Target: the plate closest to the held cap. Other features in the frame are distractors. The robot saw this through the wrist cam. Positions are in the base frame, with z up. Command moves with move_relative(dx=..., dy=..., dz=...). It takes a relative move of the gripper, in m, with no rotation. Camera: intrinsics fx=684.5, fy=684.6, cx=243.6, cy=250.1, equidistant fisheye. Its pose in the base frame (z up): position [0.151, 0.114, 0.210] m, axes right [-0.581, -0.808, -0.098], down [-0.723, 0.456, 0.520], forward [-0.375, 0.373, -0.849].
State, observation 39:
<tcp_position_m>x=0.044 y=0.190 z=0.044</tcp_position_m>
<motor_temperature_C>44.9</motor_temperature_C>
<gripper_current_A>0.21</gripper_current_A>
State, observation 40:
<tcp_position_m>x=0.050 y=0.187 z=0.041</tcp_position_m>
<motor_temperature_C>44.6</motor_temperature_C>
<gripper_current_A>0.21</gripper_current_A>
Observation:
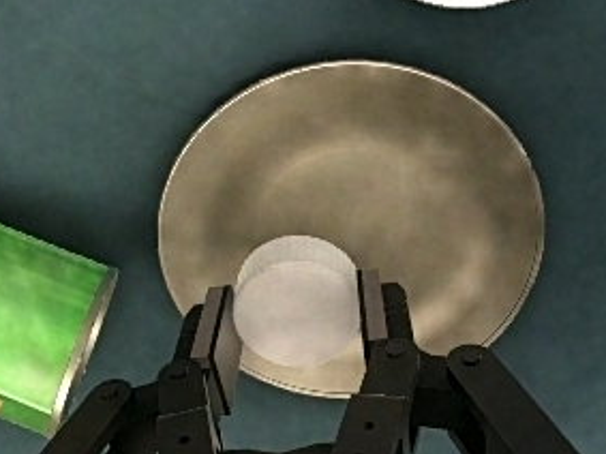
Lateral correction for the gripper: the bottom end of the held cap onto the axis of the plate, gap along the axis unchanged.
move_relative(dx=-0.007, dy=-0.017, dz=0.000)

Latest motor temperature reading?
44.6 C
